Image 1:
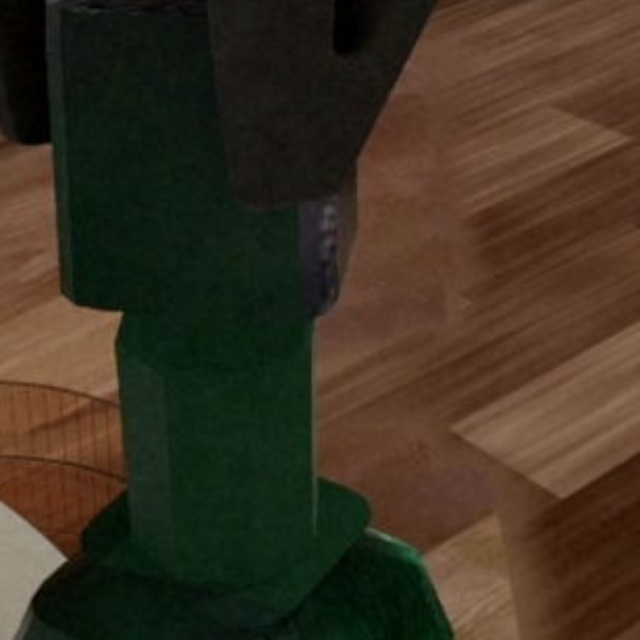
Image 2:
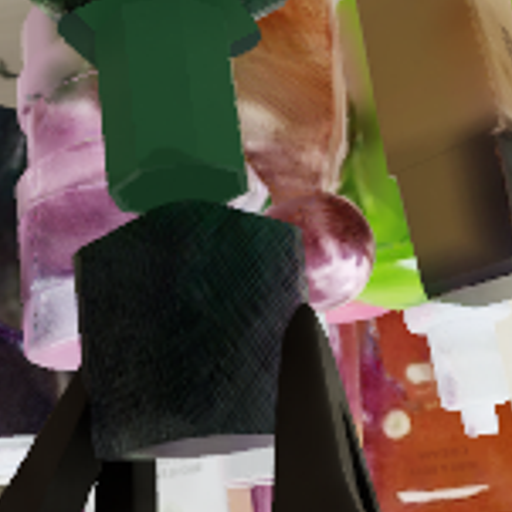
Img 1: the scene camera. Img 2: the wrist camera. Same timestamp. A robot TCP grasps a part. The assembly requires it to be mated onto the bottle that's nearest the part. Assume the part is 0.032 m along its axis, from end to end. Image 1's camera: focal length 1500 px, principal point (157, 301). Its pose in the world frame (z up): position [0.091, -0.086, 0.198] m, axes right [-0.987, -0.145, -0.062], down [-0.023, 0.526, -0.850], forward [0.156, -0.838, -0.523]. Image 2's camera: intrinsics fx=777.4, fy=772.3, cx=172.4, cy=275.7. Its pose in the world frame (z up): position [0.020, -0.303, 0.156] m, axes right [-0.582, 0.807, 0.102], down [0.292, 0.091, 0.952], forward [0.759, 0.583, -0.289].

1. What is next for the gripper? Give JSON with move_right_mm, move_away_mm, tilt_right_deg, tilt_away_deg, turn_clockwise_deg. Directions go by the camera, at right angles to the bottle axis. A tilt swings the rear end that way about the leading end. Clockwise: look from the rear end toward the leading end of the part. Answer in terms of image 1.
{"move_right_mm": -0.1, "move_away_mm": 0.0, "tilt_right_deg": 0, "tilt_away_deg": -1, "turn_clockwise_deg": 0}
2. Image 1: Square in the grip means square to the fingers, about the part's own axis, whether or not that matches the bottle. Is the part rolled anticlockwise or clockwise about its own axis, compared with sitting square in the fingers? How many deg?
anticlockwise, 27 deg
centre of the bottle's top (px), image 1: (215, 322)
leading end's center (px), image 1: (213, 251)
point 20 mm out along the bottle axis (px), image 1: (208, 165)
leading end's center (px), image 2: (186, 245)
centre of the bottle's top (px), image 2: (180, 191)
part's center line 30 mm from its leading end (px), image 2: (205, 434)
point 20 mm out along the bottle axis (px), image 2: (193, 309)
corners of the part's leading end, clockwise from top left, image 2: (58, 260), (181, 192), (317, 230), (190, 283)
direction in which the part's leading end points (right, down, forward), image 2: [-0.09, -0.95, 0.30]
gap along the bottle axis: 9 mm
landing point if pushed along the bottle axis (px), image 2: (180, 191)
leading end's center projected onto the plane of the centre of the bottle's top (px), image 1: (216, 322)
